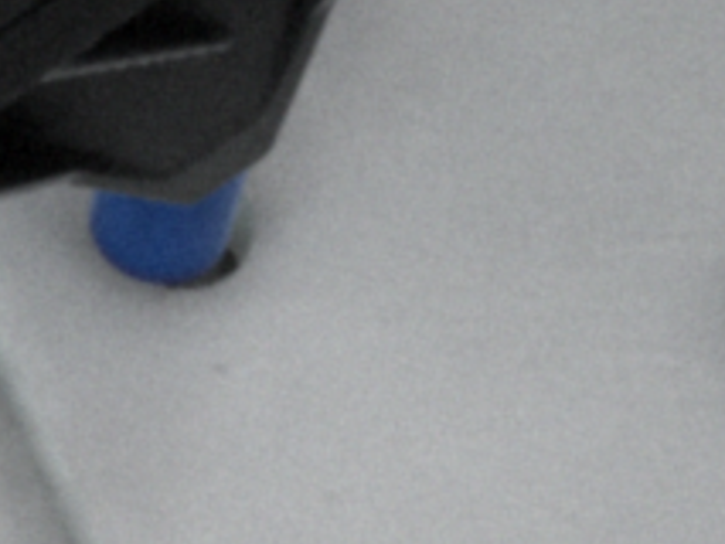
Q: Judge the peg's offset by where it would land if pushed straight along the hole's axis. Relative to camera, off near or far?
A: Near
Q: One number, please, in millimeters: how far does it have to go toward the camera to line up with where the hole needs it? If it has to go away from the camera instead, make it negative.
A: -2 mm
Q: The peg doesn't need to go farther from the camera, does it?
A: Yes, it does.
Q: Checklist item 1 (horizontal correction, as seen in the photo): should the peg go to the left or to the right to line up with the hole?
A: Right
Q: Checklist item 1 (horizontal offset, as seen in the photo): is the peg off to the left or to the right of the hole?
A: Left
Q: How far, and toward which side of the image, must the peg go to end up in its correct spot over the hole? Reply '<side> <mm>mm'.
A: right 2mm
